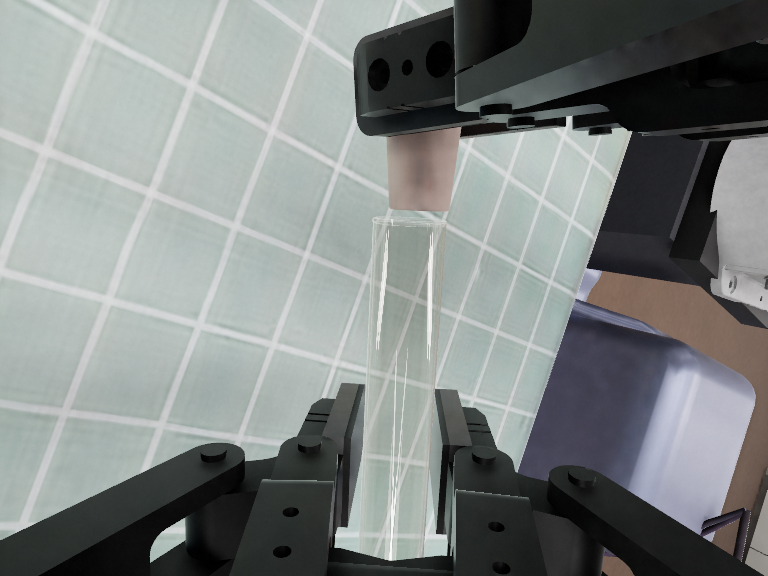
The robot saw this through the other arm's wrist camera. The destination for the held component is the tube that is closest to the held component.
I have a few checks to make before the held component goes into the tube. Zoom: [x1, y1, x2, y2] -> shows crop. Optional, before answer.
[360, 110, 500, 250]
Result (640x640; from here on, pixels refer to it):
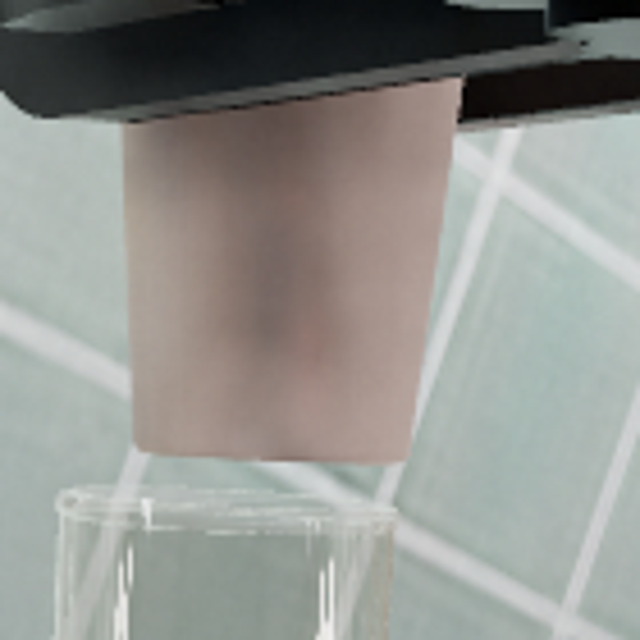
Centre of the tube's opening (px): [227, 499]
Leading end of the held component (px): [270, 458]
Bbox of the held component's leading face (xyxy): [131, 452, 410, 465]
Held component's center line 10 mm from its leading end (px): [279, 275]
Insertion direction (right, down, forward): [-0.05, 0.98, 0.18]
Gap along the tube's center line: 2 mm
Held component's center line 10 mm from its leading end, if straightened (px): [281, 275]
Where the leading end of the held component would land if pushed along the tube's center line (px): [267, 503]
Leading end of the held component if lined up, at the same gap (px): [230, 455]

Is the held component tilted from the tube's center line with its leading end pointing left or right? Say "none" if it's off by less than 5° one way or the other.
none

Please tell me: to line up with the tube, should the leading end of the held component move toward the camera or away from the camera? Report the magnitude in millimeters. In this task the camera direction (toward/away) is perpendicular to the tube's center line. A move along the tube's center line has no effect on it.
Can't tell exactly from this view: probably between 13 mm toward and 8 mm away. A closer look or another angle would help.

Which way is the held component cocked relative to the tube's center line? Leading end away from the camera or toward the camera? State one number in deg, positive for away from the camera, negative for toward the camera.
-1
